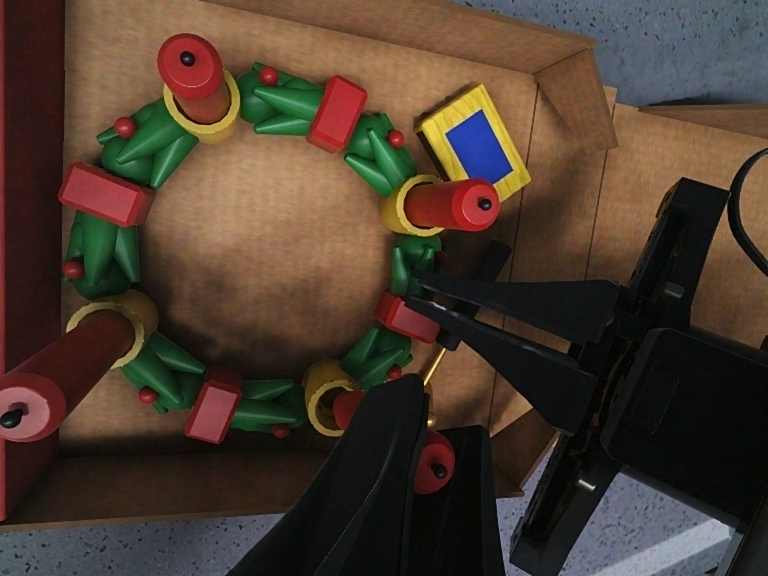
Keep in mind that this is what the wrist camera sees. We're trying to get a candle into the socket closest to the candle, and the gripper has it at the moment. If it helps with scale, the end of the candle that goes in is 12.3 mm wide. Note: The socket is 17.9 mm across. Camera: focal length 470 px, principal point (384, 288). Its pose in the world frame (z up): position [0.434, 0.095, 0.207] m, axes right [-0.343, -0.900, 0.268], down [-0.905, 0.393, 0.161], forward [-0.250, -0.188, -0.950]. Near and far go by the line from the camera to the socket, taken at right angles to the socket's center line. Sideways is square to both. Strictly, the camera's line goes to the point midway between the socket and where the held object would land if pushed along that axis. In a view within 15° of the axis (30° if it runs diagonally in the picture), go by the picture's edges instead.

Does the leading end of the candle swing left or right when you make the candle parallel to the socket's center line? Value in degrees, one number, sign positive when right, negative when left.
+11

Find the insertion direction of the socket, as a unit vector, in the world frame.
[0.00, 0.00, -1.00]

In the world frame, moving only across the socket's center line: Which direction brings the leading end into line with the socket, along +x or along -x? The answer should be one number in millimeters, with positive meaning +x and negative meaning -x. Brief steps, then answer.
Move right ≈ -3.4 mm, along [0.02, -1.00, 0.00]
Move farther from the camera ≈ 1.4 mm, along [-1.00, -0.02, 0.00]
x: -3.4 × 0.02 + 1.4 × -1.0 = -1.5 mm
Final answer: -1.5

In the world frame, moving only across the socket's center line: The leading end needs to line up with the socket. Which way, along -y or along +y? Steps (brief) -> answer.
Move right ≈ -3.4 mm, along [0.02, -1.00, 0.00]
Move farther from the camera ≈ 1.4 mm, along [-1.00, -0.02, 0.00]
y: -3.4 × -1.0 + 1.4 × -0.02 = 3.4 mm
Final answer: +y

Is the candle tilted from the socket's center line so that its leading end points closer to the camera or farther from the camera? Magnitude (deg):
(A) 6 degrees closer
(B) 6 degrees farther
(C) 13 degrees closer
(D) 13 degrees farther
B

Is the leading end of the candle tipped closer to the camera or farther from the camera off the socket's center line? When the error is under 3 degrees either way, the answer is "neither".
farther

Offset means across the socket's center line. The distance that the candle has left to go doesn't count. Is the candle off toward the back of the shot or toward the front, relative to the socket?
Toward the front

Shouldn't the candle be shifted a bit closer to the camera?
No

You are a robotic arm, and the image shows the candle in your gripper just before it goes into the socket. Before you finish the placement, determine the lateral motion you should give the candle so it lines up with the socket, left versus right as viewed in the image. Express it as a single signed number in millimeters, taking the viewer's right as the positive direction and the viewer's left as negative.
-3.4 mm

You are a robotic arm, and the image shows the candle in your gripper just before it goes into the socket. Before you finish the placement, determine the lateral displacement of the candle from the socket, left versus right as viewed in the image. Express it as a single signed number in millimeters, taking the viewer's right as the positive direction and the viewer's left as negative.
+3.4 mm
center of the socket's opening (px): (338, 408)
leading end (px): (346, 405)
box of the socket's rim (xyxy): [315, 386, 360, 430]
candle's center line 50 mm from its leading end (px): (400, 443)
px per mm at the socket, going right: 2.5
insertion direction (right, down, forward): [-0.27, -0.16, 0.95]
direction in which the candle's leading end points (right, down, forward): [-0.39, 0.00, 0.92]
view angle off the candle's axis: 23 degrees
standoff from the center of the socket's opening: 3.7 mm
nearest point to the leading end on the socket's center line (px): (340, 412)
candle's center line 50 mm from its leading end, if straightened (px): (379, 473)
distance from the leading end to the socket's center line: 3.7 mm
